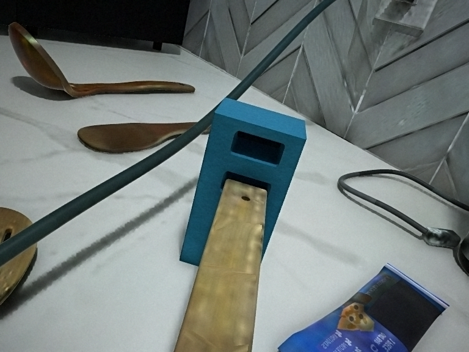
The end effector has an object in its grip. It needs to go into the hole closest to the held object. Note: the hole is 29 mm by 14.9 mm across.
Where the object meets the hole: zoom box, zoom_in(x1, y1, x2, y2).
zoom_in(200, 140, 340, 280)
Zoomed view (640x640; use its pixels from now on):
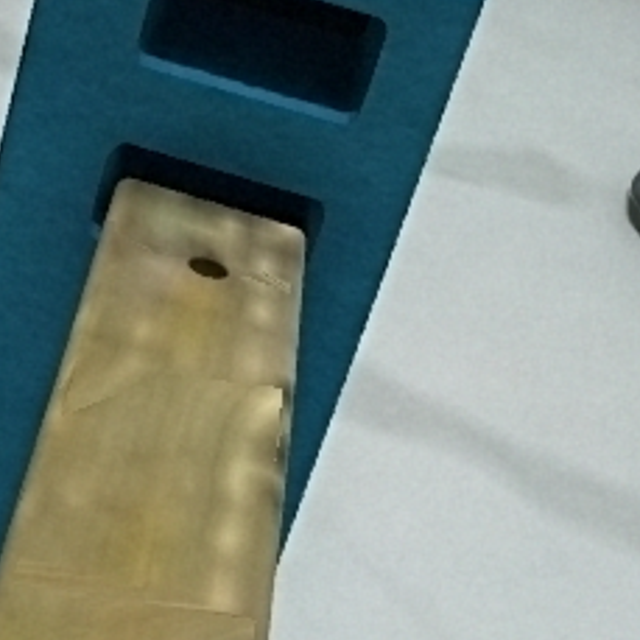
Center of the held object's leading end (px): (204, 231)
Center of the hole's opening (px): (205, 220)
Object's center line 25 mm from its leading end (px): (182, 328)
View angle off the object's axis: 26°
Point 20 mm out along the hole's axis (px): (185, 295)
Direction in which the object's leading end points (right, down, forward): [0.12, -0.40, 0.91]
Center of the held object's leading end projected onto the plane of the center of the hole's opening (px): (210, 205)
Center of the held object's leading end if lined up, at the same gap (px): (198, 246)
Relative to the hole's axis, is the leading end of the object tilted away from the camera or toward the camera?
Away
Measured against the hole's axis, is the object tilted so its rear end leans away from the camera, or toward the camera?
Toward
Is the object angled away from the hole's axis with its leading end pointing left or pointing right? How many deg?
1° left
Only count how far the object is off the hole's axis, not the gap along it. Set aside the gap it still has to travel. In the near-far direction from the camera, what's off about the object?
It's too near the camera.
